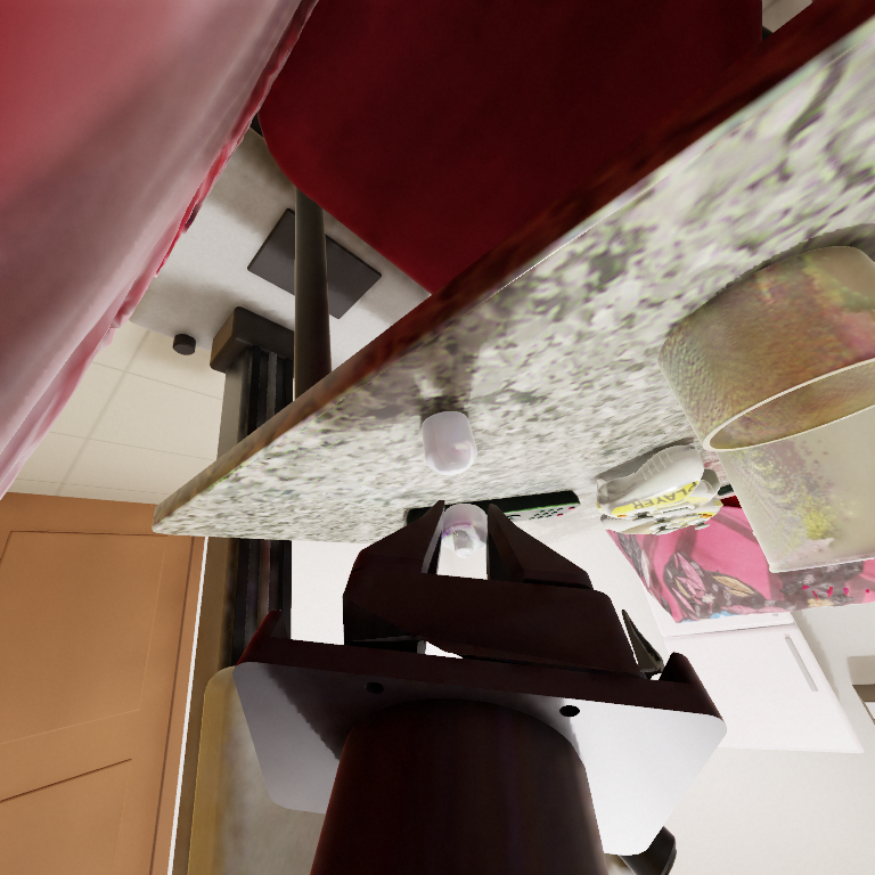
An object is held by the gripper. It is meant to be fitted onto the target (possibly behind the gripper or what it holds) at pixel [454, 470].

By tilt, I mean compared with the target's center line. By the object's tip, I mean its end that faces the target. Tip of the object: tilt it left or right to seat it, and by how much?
Left by 10.4°
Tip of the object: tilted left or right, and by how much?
Right by 10.4°
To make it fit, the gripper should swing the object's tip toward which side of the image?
Left
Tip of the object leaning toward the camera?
No
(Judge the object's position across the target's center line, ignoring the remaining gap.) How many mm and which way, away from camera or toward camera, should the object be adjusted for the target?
5.1 mm away from the camera.
